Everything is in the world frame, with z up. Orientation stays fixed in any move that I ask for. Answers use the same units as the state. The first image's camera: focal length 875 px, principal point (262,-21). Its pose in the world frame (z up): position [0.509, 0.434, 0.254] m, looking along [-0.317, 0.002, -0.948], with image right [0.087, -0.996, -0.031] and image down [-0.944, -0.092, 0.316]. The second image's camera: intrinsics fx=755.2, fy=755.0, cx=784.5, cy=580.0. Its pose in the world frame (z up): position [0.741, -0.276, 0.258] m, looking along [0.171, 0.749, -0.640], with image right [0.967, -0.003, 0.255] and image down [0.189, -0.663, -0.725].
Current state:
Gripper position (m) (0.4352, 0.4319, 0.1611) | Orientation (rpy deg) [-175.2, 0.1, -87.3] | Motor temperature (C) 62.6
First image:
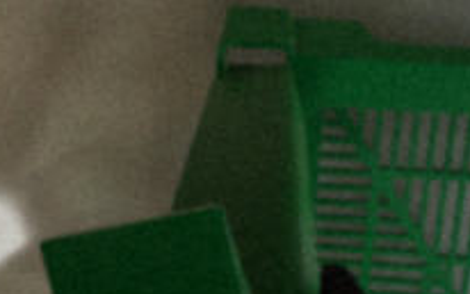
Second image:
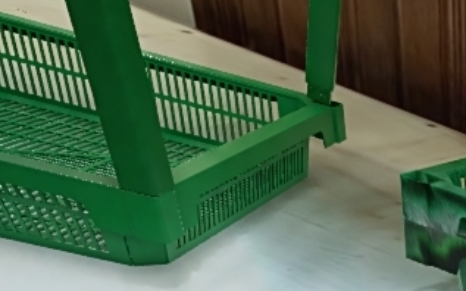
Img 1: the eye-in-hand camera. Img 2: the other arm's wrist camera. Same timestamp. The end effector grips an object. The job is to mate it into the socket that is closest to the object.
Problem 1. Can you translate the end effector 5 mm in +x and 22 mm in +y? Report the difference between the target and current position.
(0.0050, 0.0220, 0.0000)
